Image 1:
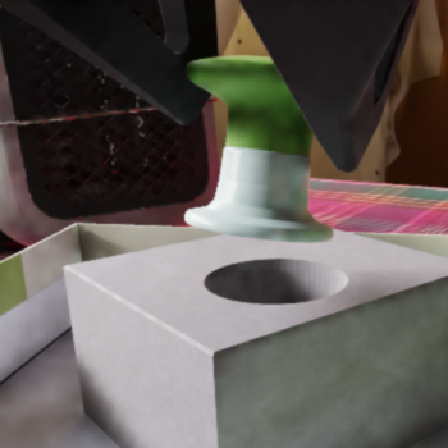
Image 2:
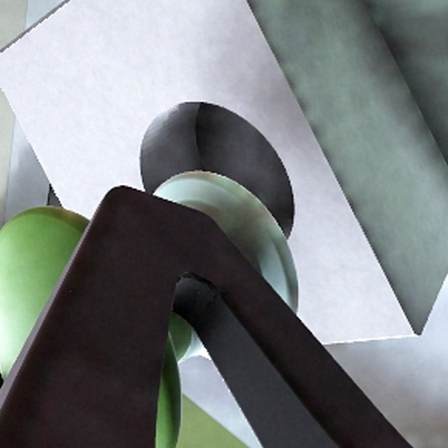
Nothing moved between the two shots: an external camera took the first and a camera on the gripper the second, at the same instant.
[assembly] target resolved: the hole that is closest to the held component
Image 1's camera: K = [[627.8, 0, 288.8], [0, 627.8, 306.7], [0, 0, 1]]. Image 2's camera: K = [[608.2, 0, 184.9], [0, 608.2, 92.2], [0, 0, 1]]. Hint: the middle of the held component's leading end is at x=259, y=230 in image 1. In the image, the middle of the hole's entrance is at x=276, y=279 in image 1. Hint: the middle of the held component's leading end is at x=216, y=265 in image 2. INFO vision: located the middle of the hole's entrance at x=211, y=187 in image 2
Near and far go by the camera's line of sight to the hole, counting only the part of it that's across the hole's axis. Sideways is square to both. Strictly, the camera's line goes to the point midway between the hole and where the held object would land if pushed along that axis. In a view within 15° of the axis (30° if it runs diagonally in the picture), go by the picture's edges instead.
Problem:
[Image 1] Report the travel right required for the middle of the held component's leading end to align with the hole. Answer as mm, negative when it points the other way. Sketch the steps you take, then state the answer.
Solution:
Leading end at x=259, y=230, hole at x=276, y=279
Gap along the axis ≈ 14.0 mm
Pushed straight in, it lands at x=260, y=294
Its miss has a component of 15.6 px left
Scale that way ≈ 4.47 px/mm
Offset = 15.6 / 4.47 = 3.5 mm
So: 3.5
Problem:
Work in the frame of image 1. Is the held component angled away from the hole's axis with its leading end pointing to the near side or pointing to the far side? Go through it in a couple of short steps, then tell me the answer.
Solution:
If it were straight, the held component would be seen about 76° from end-on
It's seen about 84° from end-on
Its tail end leans 84 - 76 = 8° to the far side, so its leading end points to the near side
So: Near side
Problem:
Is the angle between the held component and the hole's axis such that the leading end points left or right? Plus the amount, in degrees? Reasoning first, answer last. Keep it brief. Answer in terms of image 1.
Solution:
Leading end at x=259, y=230
30 mm back along its center line: x=276, y=79
If it were straight, that would be at x=255, y=77
The difference has a component of 21.4 px right
At about 5.14 px/mm, that's 21.4 / 5.14 = 4.2 mm
Its tail end leans asin(4.2 / 30) = 8° that way, so its leading end points left
So: 8° left
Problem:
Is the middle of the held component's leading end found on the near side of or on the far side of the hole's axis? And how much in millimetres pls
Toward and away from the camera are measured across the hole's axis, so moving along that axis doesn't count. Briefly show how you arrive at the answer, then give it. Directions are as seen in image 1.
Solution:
Image 1: leading end at x=259, y=230, hole at x=276, y=279
Image 2: leading end at x=216, y=265, hole at x=211, y=187
Let g be the gap along the axis, d the offset away from image 1's camera, and s the offset to the right in image 1
s ≈ -3.5 mm
In image 1 it looks 10.2 mm out along the axis: 0.95 g + 0.31 d = 10.2
In image 2 it looks 10.1 mm across the axis (down is positive): -0.79 d - 0.61 s = 10.1
Solving: g = 14.0 mm, d = -10.1 mm
So: 10.1 mm to the near side
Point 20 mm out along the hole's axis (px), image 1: x=274, y=192
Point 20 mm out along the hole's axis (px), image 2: x=143, y=241
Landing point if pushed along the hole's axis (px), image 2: x=257, y=224
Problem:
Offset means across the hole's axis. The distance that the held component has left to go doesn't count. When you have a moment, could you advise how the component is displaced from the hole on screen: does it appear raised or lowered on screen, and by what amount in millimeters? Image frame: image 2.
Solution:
Lowered, 10.3 mm
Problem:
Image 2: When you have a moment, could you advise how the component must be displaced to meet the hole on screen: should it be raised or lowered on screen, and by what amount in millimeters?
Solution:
Raised, 10.3 mm
